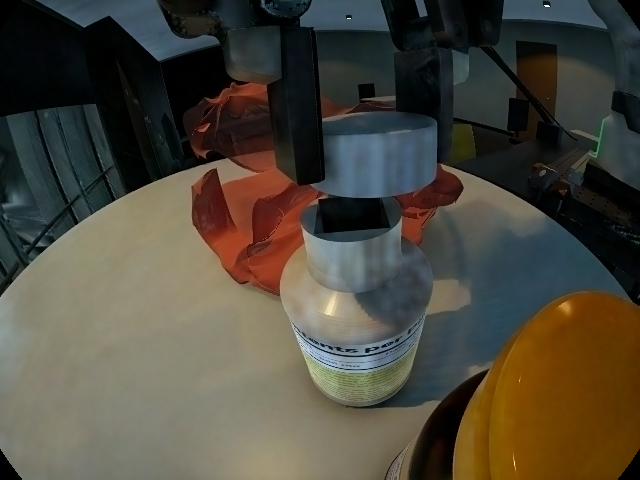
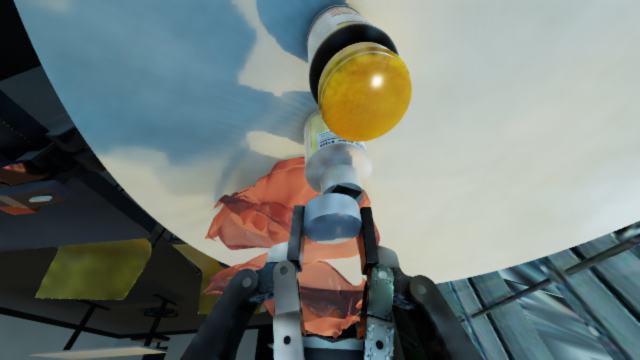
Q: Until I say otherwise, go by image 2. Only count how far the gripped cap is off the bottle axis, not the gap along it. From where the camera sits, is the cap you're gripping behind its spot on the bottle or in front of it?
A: Behind

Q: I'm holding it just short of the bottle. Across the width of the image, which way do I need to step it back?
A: To the right.

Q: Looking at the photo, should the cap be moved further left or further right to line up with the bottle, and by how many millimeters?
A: Further right, 10.1 mm

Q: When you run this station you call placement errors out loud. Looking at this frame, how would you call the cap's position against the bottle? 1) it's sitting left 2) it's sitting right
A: 1
